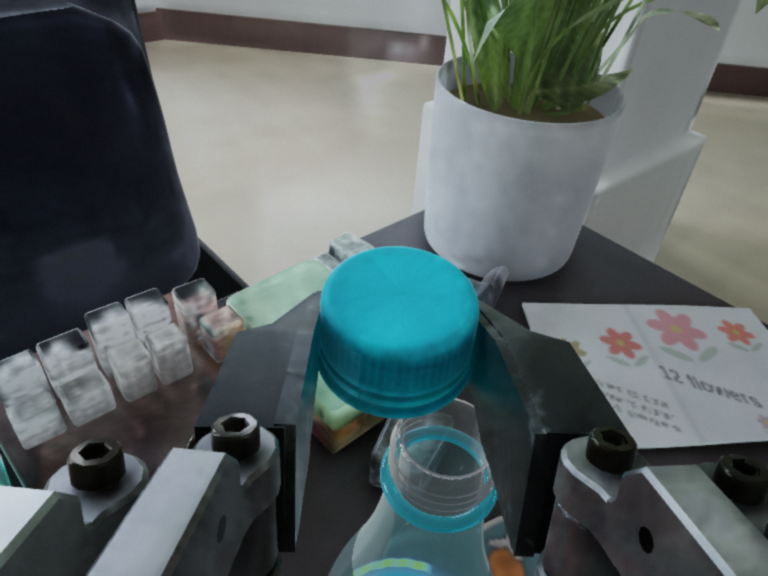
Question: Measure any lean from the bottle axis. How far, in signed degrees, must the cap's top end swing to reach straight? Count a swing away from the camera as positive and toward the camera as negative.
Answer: +5°

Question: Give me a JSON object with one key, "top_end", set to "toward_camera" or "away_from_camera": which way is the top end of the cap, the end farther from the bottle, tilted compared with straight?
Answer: {"top_end": "toward_camera"}

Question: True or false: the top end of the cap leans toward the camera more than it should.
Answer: True

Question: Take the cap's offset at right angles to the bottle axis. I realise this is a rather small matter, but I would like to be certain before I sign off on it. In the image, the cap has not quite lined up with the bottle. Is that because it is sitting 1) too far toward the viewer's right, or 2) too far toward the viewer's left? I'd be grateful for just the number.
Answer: 2

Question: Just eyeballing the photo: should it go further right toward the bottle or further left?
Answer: It should go further right.

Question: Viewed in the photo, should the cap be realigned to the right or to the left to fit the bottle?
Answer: Right
